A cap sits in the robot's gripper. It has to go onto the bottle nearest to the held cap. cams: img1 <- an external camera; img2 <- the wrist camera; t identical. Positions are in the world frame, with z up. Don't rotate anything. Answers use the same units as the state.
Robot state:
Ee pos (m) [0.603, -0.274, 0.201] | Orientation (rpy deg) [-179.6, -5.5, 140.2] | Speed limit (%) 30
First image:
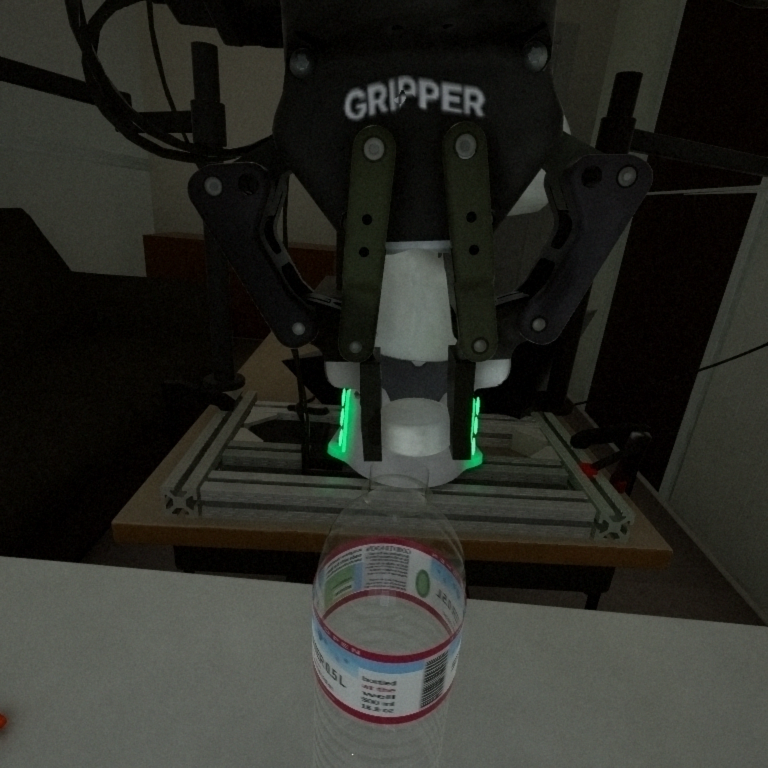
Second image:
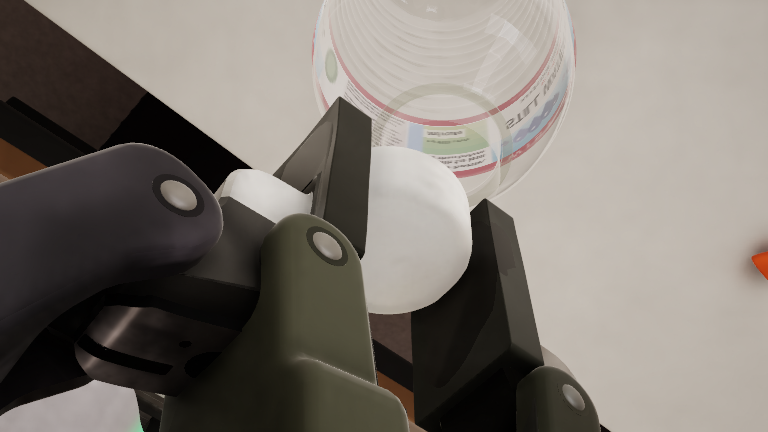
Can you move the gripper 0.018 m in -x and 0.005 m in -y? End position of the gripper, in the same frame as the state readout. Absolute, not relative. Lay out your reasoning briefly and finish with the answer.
Now at [0.603, -0.274, 0.201]
Move by [-0.018, -0.005, 0.000]
x: 0.603 - 0.018 = 0.585
y: -0.274 - 0.005 = -0.279
z: 0.201 + 0.000 = 0.201
Answer: [0.585, -0.279, 0.201]

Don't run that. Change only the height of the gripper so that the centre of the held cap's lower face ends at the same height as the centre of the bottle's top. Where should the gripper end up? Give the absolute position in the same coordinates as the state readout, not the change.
[0.603, -0.274, 0.191]
